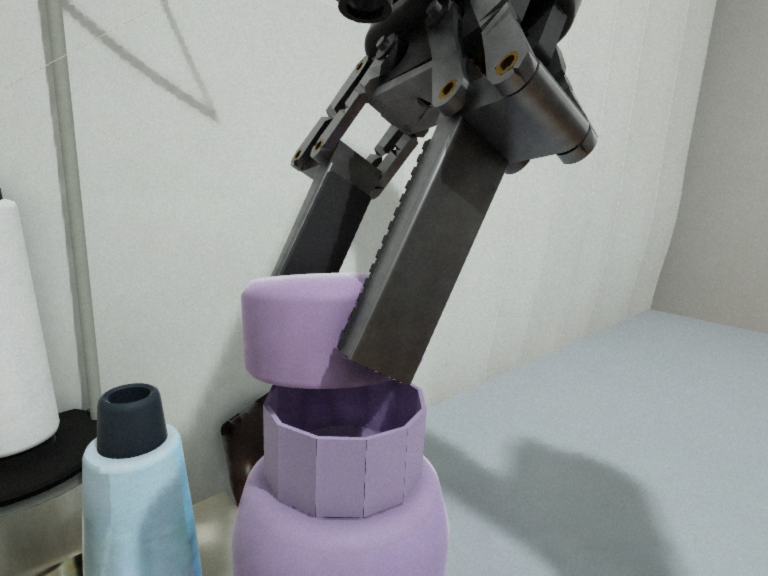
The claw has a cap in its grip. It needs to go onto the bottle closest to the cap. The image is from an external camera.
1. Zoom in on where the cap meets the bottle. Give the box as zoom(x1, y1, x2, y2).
zoom(180, 200, 470, 490)
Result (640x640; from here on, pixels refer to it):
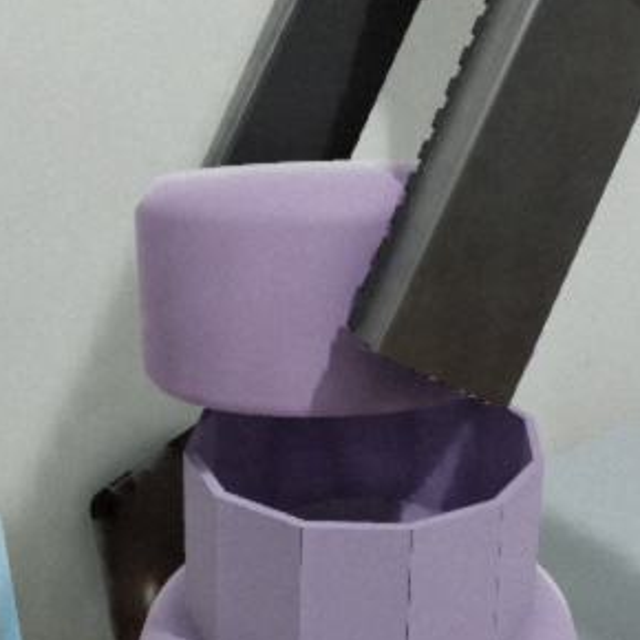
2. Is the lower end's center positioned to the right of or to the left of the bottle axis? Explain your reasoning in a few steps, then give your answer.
Lower end at [344, 356], bottle at [367, 434]
Gap along the axis ≈ 8.6 mm
Pushed straight on, it lands at [343, 411]
Its miss has a component of 25.3 px to the left
Scale that way ≈ 7.0 px/mm
Offset = 25.3 / 7.0 = 3.6 mm
So: Left
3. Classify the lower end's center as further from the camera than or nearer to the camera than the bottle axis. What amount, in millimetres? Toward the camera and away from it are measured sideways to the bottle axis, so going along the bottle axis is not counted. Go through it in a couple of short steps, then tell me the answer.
Lower end at [344, 356], bottle at [367, 434]
Gap along the axis ≈ 8.6 mm
Pushed straight on, it lands at [343, 411]
Its miss has a component of 22.1 px further from the camera
Scale that way ≈ 3.13 px/mm
Offset = 22.1 / 3.13 = 7.1 mm
So: 7.1 mm further
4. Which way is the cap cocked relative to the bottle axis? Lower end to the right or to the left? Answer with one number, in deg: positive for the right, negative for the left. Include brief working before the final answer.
Lower end at [344, 356]
20 mm back along its center line: [340, 219]
If it were straight, that would be at [347, 223]
The difference has a component of 7.4 px to the left
At about 7.1 px/mm, that's 7.4 / 7.1 = 1.0 mm
Its top leans asin(1.0 / 20) = 3° that way, so its lower end points to the right
So: +3
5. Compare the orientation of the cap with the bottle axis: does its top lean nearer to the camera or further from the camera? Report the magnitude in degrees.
7° further
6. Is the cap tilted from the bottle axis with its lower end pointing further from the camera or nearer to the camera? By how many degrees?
7° nearer
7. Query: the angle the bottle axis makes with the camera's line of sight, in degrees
63
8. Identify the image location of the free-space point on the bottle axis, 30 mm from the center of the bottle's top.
[373, 227]
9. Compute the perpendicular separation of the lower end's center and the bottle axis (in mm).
7.9
